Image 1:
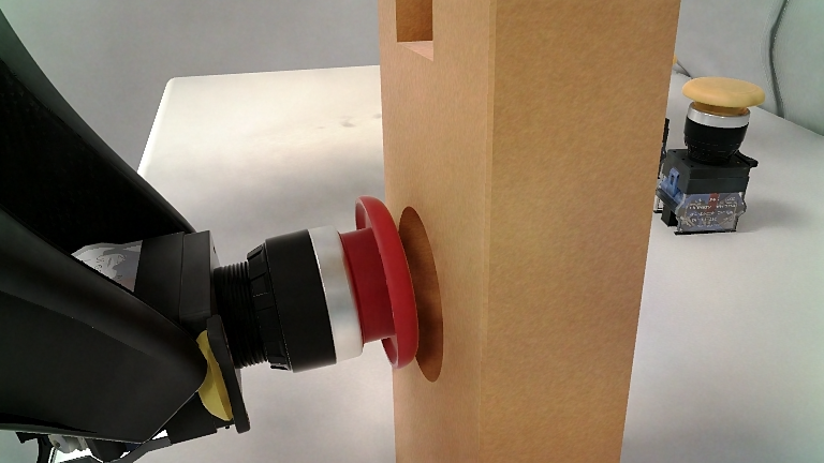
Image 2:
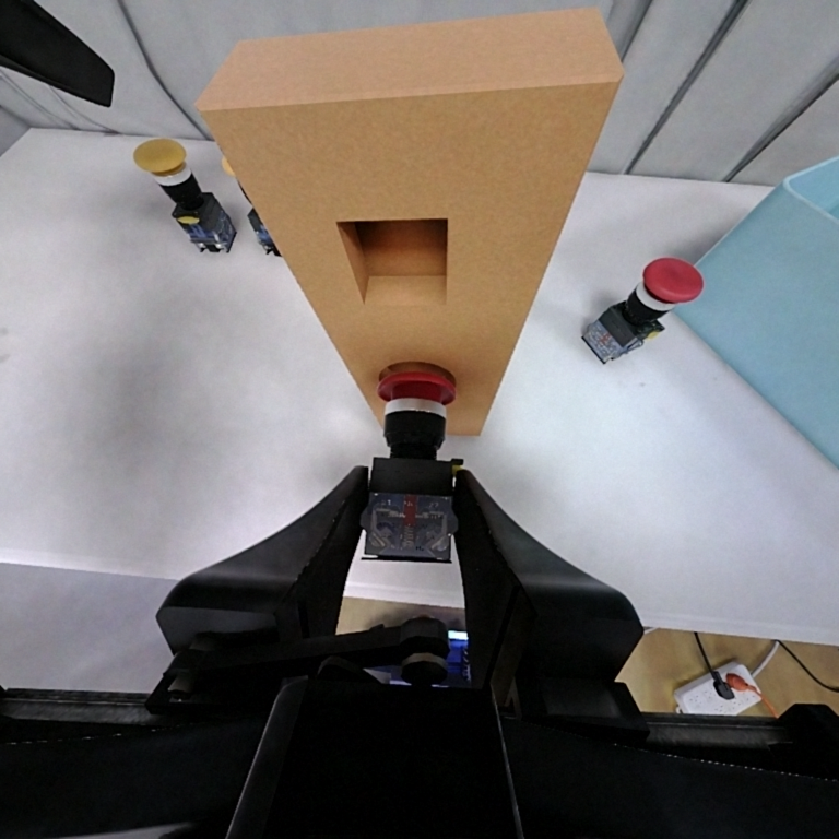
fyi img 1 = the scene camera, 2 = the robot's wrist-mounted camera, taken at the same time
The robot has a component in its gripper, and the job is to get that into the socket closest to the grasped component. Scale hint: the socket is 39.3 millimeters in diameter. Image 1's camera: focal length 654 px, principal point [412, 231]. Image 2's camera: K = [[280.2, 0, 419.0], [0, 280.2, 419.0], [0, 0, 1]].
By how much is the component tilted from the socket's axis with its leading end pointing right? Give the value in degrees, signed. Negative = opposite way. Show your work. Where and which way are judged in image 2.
Leading end at [417, 384]
50 mm back along its center line: [410, 490]
If it were straight, that would be at [408, 489]
The difference has a component of 2.5 px right
At about 2.32 px/mm, that's 2.5 / 2.32 = 1.1 mm
Its rear end leans asin(1.1 / 50) = 1° that way, so its leading end points left
=> -1
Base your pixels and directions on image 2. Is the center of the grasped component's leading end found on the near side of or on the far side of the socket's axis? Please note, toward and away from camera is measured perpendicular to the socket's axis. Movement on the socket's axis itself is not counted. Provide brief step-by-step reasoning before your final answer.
Image 2: leading end at [417, 384], socket at [417, 382]
Image 1: leading end at [400, 276], socket at [417, 293]
Let g be the gap along the axis, d the offset away from image 2's camera, and s the offset to the right in image 2
s ≈ 0.0 mm
In image 2 it looks 0.9 mm out along the axis: 0.88 g + 0.48 d = 0.9
In image 1 it looks -4.2 mm across the axis (down is positive): 0.81 d + 0.59 s = -4.2
Solving: g = 3.9 mm, d = -5.2 mm
=> near side
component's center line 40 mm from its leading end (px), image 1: [215, 319]
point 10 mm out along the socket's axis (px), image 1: [374, 299]
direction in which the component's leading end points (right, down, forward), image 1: [0.96, -0.21, 0.19]
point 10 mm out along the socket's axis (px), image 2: [415, 400]
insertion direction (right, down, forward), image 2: [0.07, -0.93, 0.37]
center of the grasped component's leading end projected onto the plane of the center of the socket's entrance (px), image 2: [417, 377]
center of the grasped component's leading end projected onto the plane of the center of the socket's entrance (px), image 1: [418, 274]
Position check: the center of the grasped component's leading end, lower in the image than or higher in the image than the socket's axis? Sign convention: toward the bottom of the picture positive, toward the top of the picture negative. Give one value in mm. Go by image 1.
-4.2
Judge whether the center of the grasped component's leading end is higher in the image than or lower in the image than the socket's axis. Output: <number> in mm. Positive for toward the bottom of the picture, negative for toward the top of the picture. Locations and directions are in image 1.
-4.2
